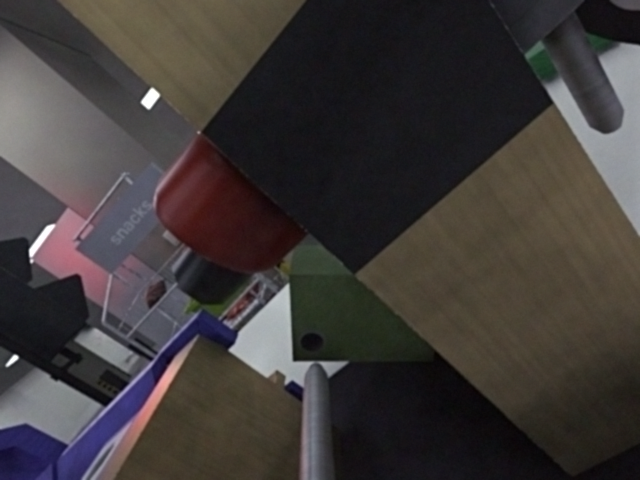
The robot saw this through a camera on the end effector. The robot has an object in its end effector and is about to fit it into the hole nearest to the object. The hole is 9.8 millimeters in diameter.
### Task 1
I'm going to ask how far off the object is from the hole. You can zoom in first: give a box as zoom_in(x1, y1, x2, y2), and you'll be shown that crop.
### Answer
zoom_in(210, 240, 430, 460)
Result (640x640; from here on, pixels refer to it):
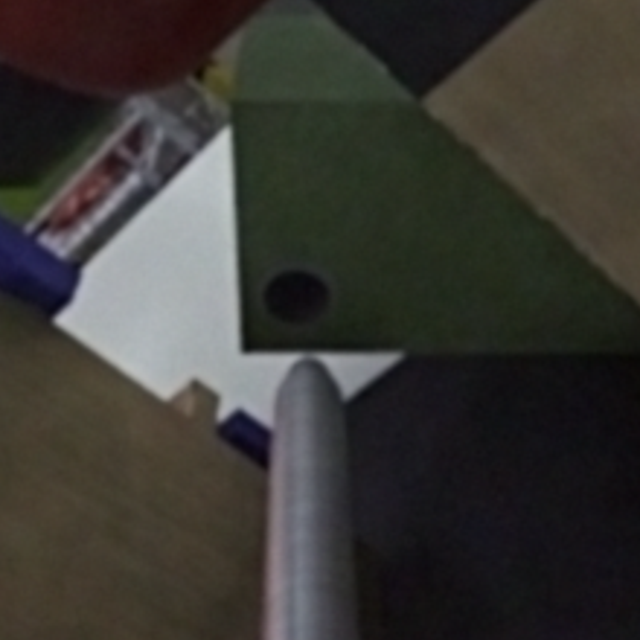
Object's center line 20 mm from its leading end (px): (309, 505)
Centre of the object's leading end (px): (308, 372)
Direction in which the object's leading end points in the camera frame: [-0.02, -0.21, 0.98]
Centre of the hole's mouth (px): (296, 297)
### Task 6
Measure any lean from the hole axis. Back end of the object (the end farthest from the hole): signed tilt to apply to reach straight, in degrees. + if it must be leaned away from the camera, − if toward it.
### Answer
8.8°
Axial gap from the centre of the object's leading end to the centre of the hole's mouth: 20.2 mm
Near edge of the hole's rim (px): (296, 270)
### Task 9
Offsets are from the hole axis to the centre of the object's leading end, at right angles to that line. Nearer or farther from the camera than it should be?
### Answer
nearer
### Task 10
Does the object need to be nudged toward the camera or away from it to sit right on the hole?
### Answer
Away from it
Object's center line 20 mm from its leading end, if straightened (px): (307, 529)
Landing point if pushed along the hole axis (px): (309, 264)
